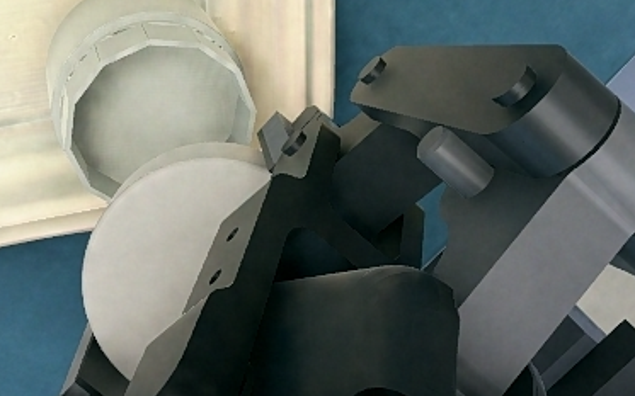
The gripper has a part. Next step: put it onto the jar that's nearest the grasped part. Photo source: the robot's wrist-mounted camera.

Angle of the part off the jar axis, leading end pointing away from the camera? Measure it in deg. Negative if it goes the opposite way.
+20.0
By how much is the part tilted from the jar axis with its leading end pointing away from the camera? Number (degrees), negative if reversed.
+20.0
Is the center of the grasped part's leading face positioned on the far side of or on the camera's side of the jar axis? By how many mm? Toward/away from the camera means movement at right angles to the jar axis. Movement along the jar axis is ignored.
Far side, 19.5 mm
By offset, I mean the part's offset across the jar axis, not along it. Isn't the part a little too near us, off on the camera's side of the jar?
No
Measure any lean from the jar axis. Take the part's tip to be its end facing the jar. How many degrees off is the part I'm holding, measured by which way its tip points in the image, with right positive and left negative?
10.2°
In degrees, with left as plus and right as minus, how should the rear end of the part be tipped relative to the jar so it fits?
-10.2°
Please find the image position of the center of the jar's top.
(162, 130)
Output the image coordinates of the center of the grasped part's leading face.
(217, 260)
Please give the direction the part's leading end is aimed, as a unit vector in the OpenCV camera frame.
[0.06, -0.13, 0.99]
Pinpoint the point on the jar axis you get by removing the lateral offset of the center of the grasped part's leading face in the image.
(187, 191)
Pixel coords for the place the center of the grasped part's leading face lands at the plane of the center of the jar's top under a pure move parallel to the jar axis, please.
(189, 192)
